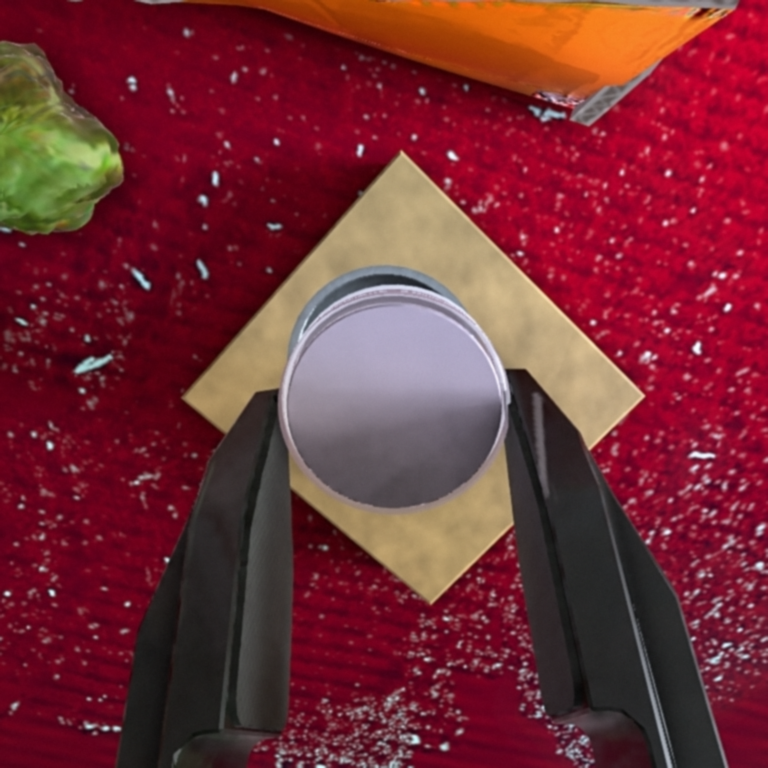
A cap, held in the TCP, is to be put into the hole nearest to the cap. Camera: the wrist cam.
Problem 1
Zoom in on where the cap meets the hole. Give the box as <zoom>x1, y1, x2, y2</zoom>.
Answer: <zoom>250, 130, 620, 500</zoom>
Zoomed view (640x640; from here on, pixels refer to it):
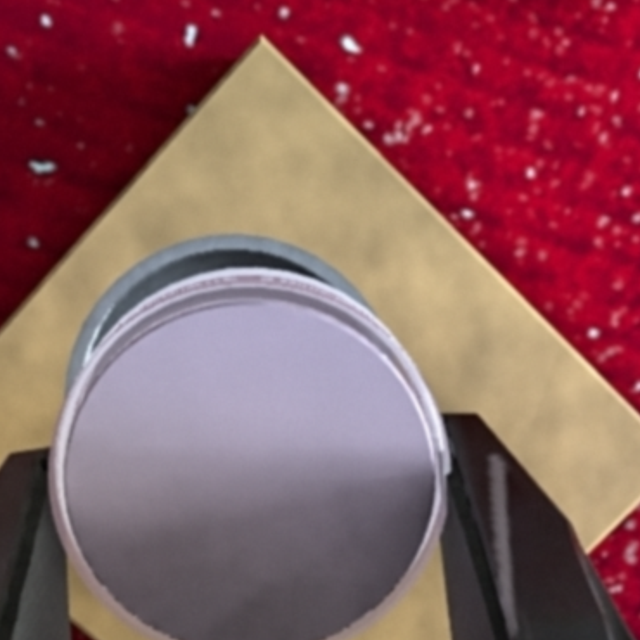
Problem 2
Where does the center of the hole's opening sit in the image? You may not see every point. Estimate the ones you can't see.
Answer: (232, 404)
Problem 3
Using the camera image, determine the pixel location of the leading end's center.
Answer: (248, 447)
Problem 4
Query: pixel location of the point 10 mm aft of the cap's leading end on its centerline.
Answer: (248, 476)
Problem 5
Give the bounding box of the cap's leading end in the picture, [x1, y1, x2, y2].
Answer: [70, 266, 428, 610]
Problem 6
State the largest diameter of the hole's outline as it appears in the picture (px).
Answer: 306 px
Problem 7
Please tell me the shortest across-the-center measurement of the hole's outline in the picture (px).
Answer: 299 px
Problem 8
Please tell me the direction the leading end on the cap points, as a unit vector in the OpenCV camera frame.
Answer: [0.02, -0.28, 0.96]
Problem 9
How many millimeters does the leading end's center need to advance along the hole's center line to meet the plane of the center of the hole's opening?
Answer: Hard to tell when looking along the axis: about 18 to 33 mm. A look from the side would settle it.
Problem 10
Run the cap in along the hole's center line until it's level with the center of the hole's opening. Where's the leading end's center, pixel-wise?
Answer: (236, 401)
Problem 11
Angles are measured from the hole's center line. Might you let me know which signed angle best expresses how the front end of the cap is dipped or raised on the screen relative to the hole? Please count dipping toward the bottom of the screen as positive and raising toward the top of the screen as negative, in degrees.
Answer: -4°
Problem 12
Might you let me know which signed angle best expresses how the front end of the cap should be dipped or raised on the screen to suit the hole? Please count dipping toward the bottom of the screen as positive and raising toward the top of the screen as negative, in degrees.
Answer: +4°
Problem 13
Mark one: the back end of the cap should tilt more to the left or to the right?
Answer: right
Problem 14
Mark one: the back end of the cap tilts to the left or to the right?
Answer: left
